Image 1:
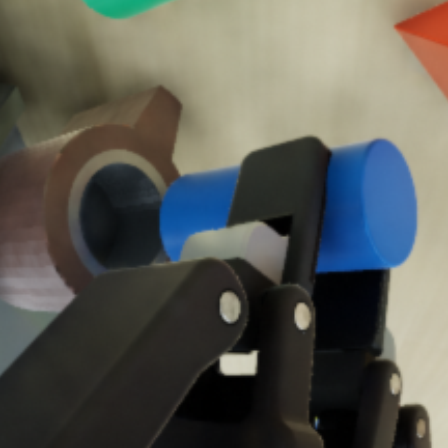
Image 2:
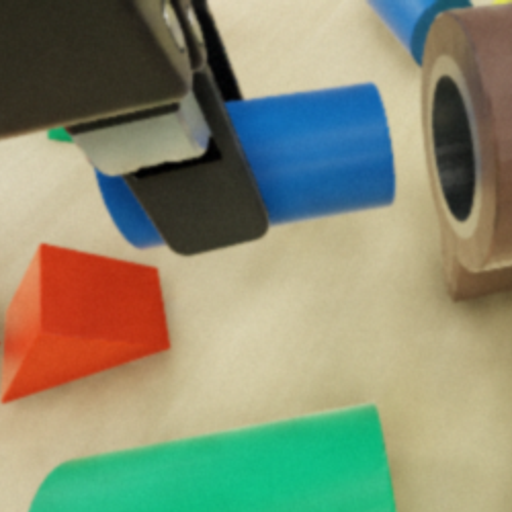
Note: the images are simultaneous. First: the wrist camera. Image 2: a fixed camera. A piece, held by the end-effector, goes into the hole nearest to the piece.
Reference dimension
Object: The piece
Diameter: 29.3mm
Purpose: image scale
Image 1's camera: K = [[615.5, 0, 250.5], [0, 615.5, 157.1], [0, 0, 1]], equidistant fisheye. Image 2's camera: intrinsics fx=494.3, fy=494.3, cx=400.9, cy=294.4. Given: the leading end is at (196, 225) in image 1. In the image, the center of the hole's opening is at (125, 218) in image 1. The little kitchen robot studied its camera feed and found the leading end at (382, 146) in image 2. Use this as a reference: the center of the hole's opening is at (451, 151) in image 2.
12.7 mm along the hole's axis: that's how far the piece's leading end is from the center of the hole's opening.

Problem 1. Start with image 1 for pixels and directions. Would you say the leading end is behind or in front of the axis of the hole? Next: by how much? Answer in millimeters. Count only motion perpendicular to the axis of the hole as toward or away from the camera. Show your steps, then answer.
Image 1: leading end at (196, 225), hole at (125, 218)
Image 2: leading end at (382, 146), hole at (451, 151)
Let g be the gap along the axis, d the offset away from image 1's camera, and s the offset downward in image 1
s ≈ 4.3 mm
In image 1 it looks 19.6 mm out along the axis: 0.64 g + 0.76 d - 0.01 s = 19.6
In image 2 it looks 16.3 mm out along the axis: 0.96 g + 0.27 d + 0.01 s = 16.3
Solving: g = 12.7 mm, d = 15.2 mm
=> 15.2 mm behind
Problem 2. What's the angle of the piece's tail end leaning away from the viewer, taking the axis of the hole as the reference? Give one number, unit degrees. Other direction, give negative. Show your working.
If it were straight, the piece would be seen about 47° from end-on
It's seen about 47° from end-on
Its tail end leans 47 - 47 = 0°
=> 0
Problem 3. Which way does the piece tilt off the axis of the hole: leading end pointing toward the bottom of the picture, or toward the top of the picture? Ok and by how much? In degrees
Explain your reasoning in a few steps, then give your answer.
Leading end at (196, 225)
50 mm back along its center line: (352, 207)
If it were straight, that would be at (352, 206)
The difference has a component of 0.6 px toward the bottom of the picture
At about 4.29 px/mm, that's 0.6 / 4.29 = 0.1 mm
Its tail end leans asin(0.1 / 50) = 0° that way
=> 0°
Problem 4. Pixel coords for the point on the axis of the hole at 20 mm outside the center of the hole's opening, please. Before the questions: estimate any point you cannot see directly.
(174, 211)
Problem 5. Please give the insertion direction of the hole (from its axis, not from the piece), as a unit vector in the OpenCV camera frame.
[-0.78, 0.15, 0.61]
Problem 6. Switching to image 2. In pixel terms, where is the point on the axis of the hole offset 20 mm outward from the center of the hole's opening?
(362, 166)
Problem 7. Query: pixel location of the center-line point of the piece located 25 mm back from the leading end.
(280, 162)
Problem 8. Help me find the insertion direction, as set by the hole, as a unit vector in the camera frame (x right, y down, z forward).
[0.97, -0.19, 0.13]
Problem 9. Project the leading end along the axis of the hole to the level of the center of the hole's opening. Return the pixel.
(433, 138)
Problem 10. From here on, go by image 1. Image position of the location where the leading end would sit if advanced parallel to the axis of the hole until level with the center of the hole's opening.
(165, 228)
